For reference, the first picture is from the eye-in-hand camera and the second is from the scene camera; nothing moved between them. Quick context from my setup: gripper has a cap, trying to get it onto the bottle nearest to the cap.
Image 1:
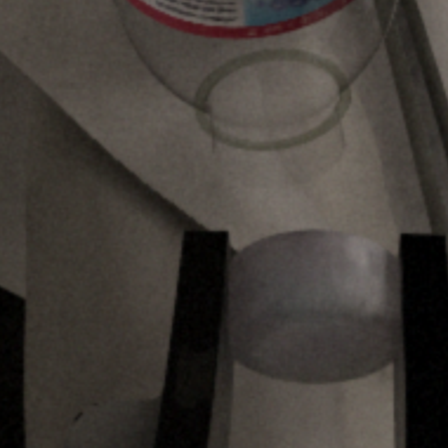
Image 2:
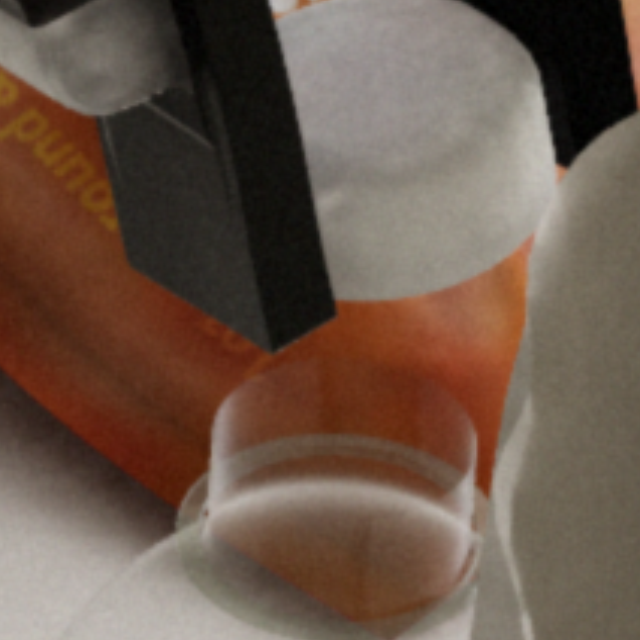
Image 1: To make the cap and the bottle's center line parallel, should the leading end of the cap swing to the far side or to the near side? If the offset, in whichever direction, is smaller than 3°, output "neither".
Near side
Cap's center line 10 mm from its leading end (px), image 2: (372, 101)
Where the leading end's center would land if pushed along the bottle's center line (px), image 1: (295, 152)

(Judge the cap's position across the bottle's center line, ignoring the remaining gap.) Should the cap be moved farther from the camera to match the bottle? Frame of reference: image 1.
No

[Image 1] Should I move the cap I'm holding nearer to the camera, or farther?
I should move it nearer.
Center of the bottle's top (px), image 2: (344, 438)
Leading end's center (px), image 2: (386, 197)

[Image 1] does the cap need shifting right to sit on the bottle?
no

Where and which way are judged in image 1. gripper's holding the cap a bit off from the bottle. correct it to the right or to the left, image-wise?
to the left

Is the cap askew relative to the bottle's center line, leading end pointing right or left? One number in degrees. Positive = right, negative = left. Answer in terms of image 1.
8
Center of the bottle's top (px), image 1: (279, 152)
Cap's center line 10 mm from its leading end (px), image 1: (314, 337)
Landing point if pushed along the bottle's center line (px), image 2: (373, 430)
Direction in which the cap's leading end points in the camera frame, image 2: [0.07, 0.77, 0.63]
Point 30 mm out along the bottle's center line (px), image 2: (360, 150)
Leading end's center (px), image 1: (314, 280)
